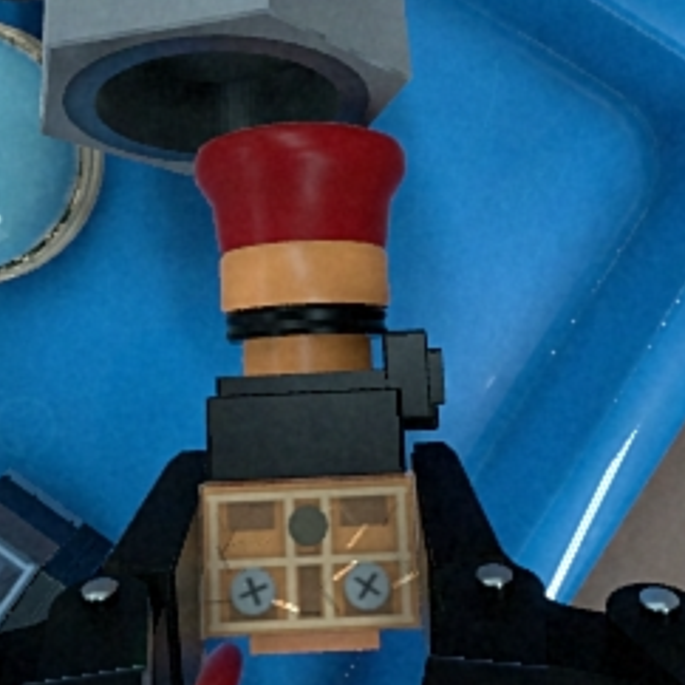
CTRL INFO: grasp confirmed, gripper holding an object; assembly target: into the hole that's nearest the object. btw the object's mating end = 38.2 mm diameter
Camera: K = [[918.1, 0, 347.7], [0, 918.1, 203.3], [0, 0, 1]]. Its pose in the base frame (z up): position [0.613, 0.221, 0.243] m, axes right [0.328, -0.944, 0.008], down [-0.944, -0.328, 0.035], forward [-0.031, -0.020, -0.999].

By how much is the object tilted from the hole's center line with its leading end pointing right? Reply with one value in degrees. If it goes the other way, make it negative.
1
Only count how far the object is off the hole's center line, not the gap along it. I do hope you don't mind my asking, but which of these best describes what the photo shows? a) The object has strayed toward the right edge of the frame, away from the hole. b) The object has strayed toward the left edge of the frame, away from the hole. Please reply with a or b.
a
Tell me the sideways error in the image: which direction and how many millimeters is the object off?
Right, 14.0 mm
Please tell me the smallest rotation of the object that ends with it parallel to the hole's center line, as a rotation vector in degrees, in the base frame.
[-2, 6, 1]
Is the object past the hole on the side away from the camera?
Yes
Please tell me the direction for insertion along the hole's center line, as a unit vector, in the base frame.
[0.86, 0.37, -0.35]
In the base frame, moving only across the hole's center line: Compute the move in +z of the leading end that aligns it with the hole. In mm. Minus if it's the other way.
6.6
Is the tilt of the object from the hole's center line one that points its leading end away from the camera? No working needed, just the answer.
no
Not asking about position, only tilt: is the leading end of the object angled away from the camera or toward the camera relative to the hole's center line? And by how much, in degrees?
toward, 6°
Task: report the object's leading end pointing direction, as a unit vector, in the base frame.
[0.90, 0.36, -0.24]
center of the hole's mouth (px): (219, 108)
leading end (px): (299, 145)
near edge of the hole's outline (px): (211, 51)
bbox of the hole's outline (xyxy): [94, 51, 340, 153]
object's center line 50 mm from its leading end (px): (310, 427)
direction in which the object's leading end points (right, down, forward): [-0.05, -0.98, 0.21]
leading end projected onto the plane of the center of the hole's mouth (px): (298, 119)
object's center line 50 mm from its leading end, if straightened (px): (316, 425)
